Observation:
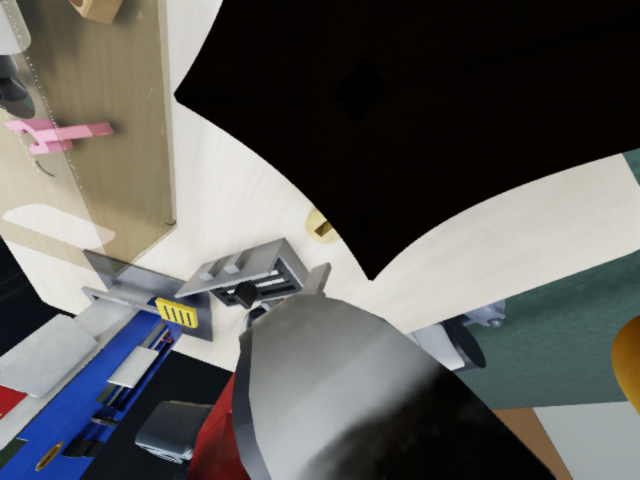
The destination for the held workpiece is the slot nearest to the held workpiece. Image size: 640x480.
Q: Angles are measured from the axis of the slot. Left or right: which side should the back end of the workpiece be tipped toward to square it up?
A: Right
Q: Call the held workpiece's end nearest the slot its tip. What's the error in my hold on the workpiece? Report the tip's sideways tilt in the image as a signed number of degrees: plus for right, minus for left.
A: 10.0°
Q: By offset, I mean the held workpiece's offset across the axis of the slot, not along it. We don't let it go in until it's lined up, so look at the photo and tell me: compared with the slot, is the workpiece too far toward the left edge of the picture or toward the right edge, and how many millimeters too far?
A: Toward the right edge, 3.2 mm
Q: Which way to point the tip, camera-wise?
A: Away from the camera.
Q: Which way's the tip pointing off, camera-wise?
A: Toward the camera.
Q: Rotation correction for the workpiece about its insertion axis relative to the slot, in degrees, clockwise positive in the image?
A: -8.1
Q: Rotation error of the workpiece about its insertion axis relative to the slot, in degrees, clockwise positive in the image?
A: +8.1
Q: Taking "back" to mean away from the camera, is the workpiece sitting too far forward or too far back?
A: too far forward
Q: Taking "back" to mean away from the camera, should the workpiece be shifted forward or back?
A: back
